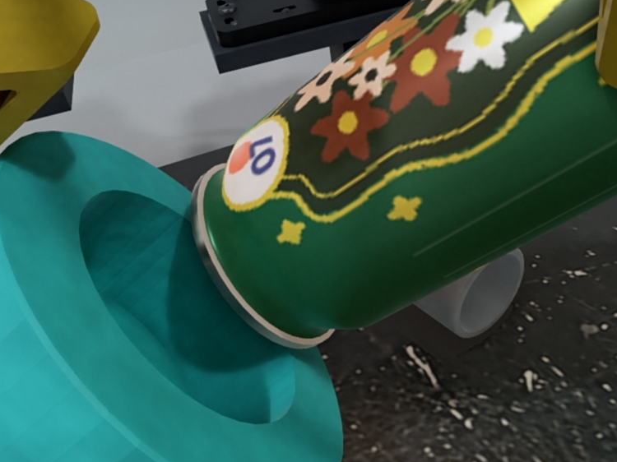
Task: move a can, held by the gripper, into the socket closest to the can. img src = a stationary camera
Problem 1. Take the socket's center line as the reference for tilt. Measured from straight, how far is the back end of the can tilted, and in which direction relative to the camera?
13.1°, toward the camera
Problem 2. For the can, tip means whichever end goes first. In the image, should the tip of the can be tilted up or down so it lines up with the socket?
down
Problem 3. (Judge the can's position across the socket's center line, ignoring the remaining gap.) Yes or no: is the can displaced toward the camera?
No
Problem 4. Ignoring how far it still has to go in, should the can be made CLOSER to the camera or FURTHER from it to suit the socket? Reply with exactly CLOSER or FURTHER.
CLOSER
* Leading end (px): (267, 255)
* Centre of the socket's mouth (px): (198, 299)
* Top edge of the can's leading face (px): (208, 171)
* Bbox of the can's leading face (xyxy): [189, 169, 332, 348]
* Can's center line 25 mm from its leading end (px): (341, 207)
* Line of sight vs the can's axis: 58.7°
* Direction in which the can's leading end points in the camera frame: [-0.75, 0.47, 0.46]
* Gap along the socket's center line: 0.007 m
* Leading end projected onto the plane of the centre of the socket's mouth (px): (248, 271)
